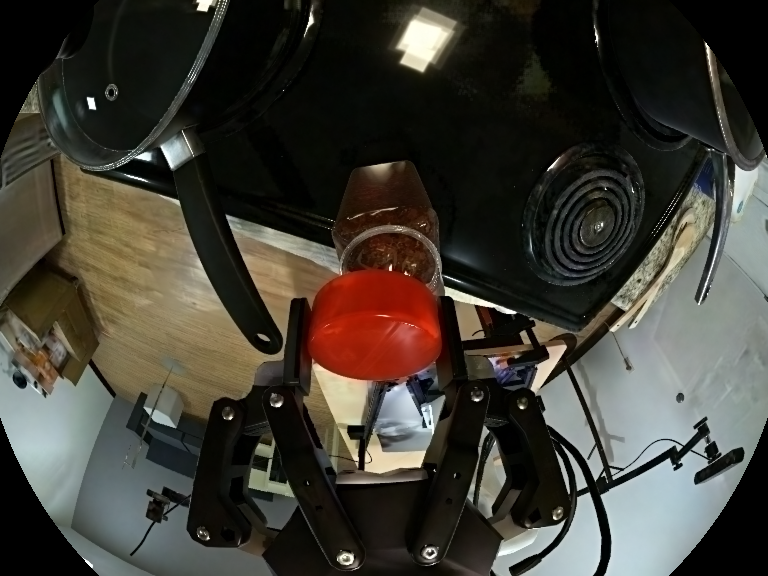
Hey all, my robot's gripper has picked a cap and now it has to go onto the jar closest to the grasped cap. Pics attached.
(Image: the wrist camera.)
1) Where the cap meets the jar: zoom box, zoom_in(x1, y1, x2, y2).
zoom_in(240, 220, 510, 490)
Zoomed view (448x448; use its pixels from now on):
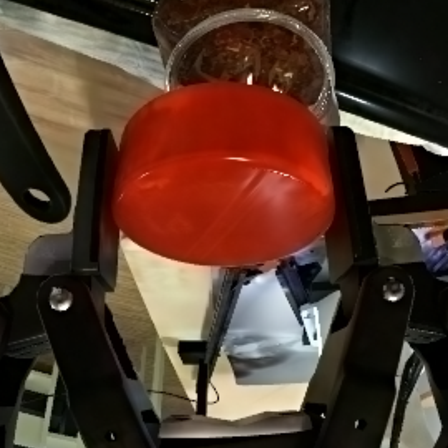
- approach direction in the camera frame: [-0.01, -0.64, 0.77]
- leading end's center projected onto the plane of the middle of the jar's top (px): (223, 137)
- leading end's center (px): (223, 155)
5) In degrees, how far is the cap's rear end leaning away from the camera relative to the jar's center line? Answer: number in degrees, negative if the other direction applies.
8
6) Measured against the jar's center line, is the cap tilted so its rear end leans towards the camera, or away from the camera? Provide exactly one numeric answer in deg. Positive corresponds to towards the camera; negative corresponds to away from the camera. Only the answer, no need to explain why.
-8
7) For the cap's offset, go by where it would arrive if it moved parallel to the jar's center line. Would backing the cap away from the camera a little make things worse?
Yes
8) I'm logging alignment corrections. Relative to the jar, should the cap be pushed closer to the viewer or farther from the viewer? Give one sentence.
It should be pushed closer to the viewer.
